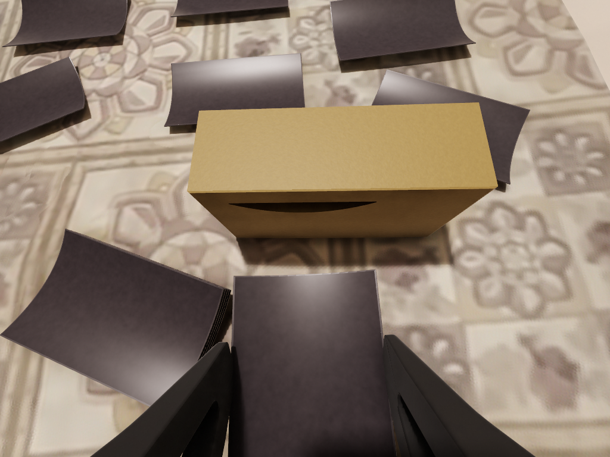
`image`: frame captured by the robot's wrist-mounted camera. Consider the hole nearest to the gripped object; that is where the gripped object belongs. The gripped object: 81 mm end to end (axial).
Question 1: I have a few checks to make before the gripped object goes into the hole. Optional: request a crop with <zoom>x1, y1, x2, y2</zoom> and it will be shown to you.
<zoom>180, 87, 550, 457</zoom>
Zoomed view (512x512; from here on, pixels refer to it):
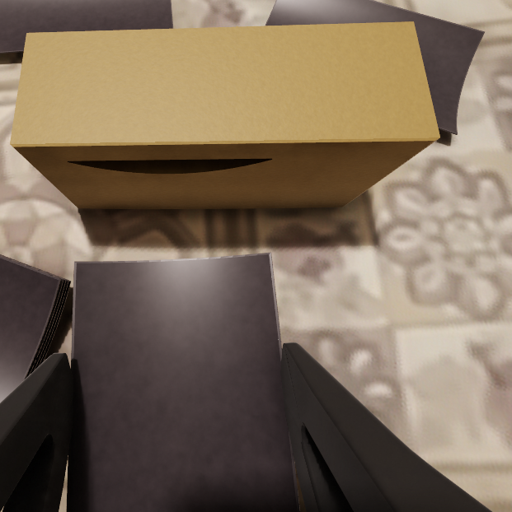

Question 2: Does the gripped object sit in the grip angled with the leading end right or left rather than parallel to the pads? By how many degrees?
Right, 0.3°

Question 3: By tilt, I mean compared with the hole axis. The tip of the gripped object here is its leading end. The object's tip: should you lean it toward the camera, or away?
away

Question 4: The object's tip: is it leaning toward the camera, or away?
toward

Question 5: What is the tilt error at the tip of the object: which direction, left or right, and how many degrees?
Left, 2.7°

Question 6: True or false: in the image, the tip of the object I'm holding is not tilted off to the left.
False

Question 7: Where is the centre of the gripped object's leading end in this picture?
[172, 258]

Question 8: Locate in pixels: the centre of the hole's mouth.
[169, 167]

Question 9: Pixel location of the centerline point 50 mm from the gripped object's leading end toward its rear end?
[181, 490]

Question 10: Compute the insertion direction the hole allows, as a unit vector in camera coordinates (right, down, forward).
[0.01, -0.95, 0.30]

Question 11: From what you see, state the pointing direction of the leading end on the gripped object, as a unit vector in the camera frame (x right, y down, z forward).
[-0.04, -0.96, 0.27]

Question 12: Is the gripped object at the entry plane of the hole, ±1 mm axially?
No

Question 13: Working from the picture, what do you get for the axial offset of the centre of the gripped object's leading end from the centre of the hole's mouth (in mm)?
24 mm

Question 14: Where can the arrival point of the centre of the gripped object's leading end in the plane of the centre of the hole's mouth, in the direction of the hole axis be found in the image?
[173, 169]
